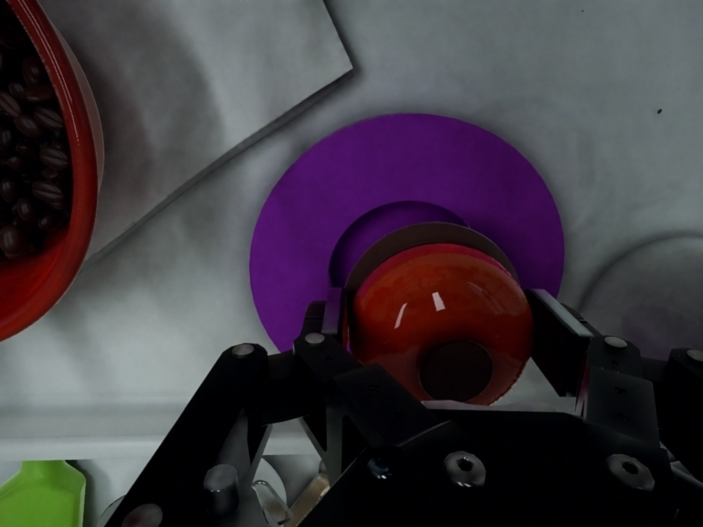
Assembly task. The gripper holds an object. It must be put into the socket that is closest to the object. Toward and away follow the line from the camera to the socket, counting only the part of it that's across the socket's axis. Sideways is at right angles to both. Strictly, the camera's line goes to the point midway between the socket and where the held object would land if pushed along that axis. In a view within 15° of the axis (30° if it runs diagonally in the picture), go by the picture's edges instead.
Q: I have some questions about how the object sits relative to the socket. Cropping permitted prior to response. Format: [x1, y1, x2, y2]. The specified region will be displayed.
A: [240, 80, 620, 460]
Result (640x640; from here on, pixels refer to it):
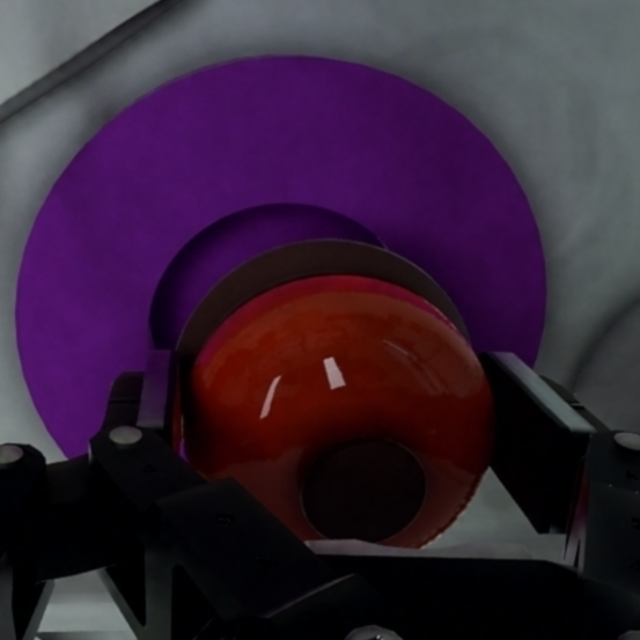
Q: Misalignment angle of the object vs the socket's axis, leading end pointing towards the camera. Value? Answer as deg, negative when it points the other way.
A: -1
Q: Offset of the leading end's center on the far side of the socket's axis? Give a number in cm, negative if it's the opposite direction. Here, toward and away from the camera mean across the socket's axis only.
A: 0.3
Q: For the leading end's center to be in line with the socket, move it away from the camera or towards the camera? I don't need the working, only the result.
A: towards
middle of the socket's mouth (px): (279, 336)
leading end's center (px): (317, 383)
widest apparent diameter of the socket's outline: 269 px
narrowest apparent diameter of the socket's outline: 246 px
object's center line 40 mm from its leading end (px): (357, 480)
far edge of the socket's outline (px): (318, 445)
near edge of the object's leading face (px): (271, 247)
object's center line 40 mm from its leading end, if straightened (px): (355, 483)
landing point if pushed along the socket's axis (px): (301, 341)
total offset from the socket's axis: 0.6 cm
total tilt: 1°
